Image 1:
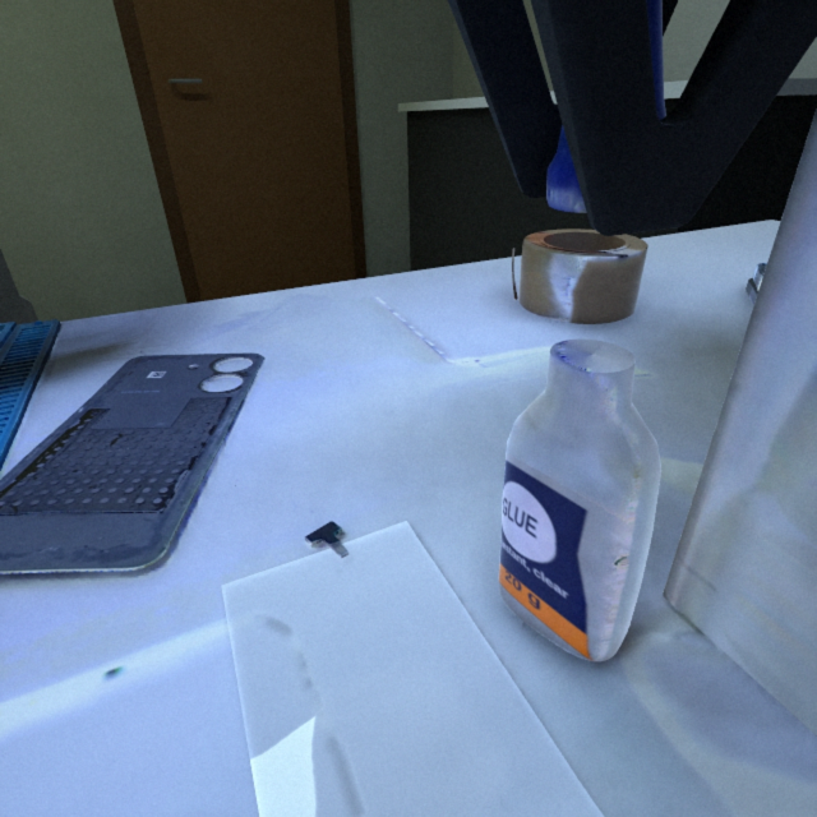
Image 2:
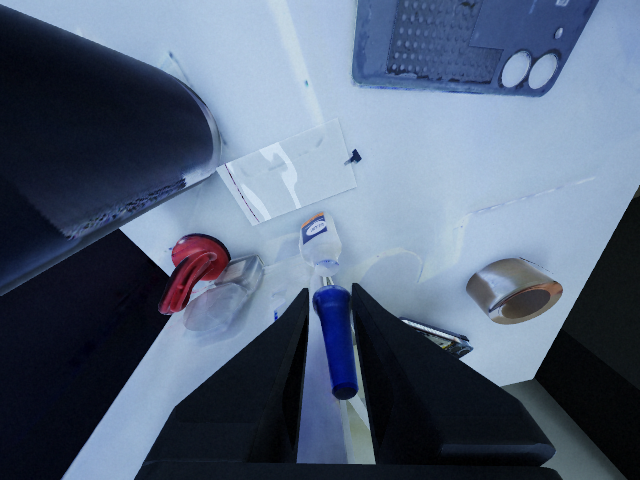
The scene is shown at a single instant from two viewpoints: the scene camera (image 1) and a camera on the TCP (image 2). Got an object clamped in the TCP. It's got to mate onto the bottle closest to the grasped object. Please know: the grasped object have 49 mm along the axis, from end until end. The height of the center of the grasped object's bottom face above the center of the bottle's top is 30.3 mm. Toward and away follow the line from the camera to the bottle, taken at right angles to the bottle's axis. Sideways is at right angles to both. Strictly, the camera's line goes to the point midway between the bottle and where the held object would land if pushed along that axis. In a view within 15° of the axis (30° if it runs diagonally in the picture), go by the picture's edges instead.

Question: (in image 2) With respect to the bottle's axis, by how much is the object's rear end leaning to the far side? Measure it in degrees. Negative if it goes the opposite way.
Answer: -7

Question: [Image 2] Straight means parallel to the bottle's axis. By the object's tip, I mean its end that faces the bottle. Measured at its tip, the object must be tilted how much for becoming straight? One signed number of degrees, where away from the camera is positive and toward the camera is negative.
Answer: -7°

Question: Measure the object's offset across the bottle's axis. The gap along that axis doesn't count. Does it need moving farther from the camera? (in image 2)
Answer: Yes.

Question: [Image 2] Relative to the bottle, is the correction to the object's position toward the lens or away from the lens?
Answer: Away from the lens

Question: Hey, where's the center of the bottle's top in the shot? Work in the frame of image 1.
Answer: (591, 354)

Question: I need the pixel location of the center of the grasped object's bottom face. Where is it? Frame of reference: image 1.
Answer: (608, 198)

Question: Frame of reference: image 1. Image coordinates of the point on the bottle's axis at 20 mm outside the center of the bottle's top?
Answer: (607, 255)

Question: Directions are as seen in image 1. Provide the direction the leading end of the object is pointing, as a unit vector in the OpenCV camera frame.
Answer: [0.14, 0.84, 0.52]

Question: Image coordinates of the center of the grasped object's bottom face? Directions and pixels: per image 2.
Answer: (331, 299)

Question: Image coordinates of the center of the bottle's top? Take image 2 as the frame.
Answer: (327, 268)

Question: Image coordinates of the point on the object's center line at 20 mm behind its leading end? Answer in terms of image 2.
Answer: (336, 327)

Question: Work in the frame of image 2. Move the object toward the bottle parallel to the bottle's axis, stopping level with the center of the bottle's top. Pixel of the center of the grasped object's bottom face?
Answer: (326, 266)

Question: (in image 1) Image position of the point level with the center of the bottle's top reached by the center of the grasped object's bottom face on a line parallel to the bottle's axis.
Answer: (583, 356)
